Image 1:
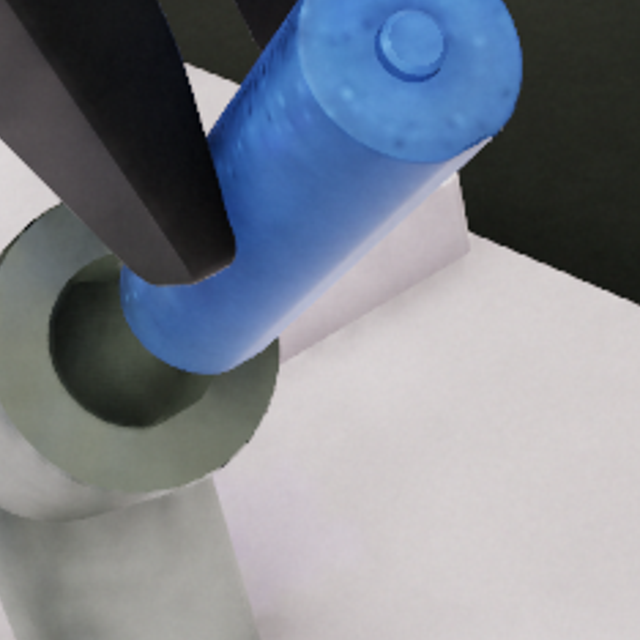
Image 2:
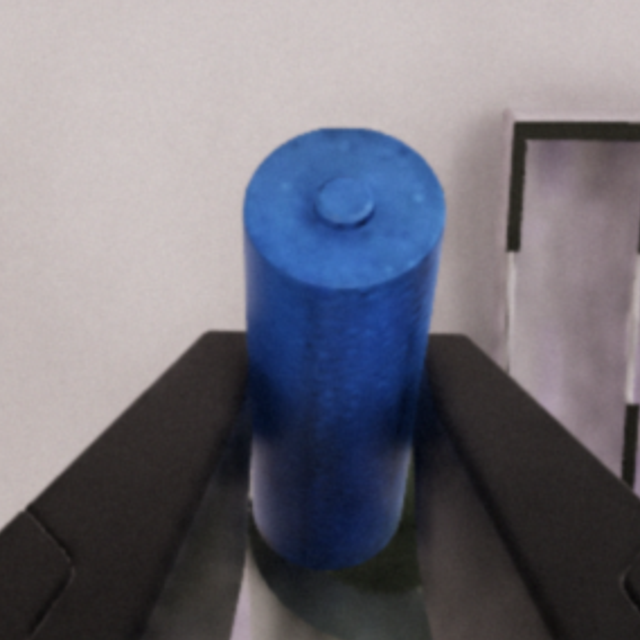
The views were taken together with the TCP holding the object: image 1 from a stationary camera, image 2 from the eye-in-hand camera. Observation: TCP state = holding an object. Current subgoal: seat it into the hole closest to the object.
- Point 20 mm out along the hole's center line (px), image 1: (209, 292)
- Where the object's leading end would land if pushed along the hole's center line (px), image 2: (325, 526)
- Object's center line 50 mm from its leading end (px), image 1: (417, 46)
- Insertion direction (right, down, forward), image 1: [-0.23, 0.16, 0.96]
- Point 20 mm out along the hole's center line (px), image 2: (392, 408)
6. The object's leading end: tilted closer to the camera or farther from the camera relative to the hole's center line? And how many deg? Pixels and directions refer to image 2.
Farther, 6 deg
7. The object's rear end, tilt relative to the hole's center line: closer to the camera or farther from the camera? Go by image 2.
Closer
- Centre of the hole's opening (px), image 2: (382, 523)
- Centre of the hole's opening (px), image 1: (135, 338)
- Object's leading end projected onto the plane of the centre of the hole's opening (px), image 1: (184, 304)
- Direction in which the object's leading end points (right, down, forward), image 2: [0.03, 0.55, 0.84]
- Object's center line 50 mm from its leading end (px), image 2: (339, 201)
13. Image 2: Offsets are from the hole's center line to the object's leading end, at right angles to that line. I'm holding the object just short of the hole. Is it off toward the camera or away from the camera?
It's off toward the camera.
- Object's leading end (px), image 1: (199, 294)
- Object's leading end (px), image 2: (326, 505)
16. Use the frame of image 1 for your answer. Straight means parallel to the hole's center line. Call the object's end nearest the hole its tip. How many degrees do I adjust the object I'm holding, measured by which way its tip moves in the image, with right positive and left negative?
-3°
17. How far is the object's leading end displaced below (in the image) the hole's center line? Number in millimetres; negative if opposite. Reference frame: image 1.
-3.3
